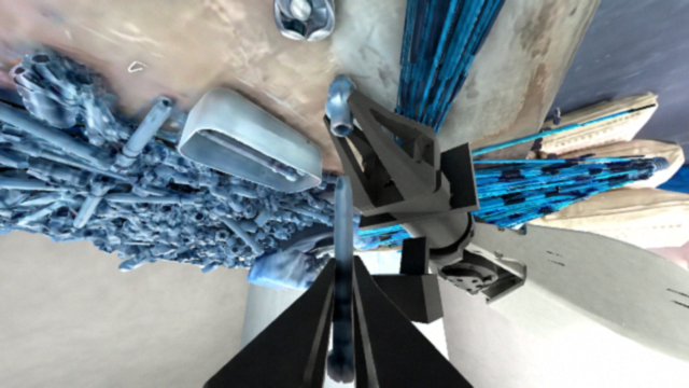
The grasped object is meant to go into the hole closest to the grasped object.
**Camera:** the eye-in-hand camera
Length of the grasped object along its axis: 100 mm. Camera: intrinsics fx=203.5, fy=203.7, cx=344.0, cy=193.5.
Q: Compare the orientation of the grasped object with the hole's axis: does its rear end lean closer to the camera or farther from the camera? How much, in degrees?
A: Farther, 8 degrees
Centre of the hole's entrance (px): (342, 130)
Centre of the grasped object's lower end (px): (343, 177)
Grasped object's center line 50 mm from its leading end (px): (344, 265)
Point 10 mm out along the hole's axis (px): (342, 143)
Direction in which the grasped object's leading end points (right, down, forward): [-0.01, -0.98, 0.22]
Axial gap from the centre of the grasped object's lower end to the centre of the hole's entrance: 34.3 mm
